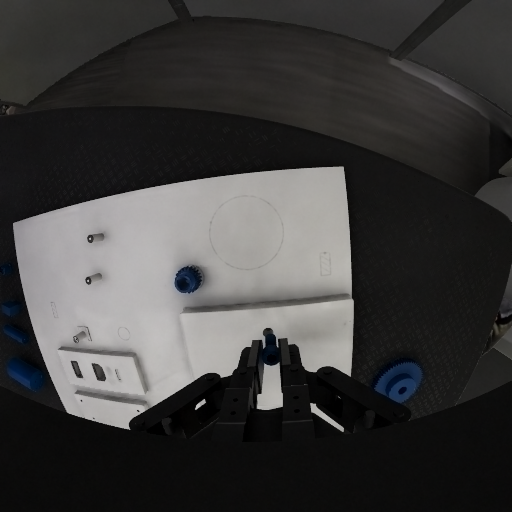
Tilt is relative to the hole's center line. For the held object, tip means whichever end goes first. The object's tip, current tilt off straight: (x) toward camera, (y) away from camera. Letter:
x
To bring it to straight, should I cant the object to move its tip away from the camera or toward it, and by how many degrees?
Tip away from the camera, 4°
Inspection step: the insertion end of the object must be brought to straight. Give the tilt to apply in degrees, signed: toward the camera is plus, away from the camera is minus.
-4°
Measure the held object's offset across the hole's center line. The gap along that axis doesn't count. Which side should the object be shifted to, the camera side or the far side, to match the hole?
The far side, 4.1 mm.
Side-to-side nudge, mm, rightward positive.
-1.9 mm
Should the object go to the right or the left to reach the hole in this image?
The left
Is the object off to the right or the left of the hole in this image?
The right
